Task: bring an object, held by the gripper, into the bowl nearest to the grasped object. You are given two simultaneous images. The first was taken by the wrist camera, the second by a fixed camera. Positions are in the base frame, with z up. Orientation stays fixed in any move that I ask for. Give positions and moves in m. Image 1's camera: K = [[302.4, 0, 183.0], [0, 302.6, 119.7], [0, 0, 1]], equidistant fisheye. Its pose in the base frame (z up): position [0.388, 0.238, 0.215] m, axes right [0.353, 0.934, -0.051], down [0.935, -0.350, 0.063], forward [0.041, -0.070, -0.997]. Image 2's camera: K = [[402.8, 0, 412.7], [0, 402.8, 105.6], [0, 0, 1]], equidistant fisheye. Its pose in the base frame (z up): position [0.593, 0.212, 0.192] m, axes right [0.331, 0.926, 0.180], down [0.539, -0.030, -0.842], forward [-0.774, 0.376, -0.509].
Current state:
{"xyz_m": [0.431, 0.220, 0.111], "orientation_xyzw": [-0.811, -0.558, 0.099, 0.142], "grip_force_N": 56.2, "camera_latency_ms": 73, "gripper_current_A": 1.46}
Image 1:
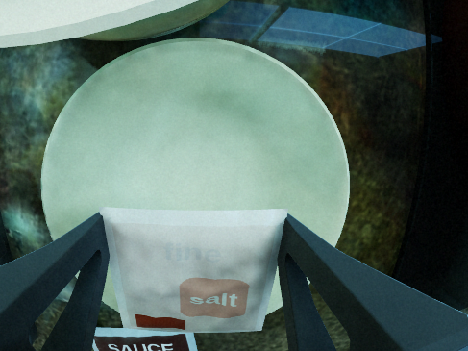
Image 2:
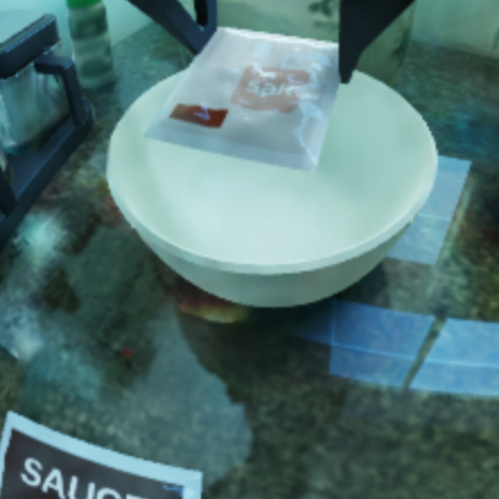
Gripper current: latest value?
1.46 A
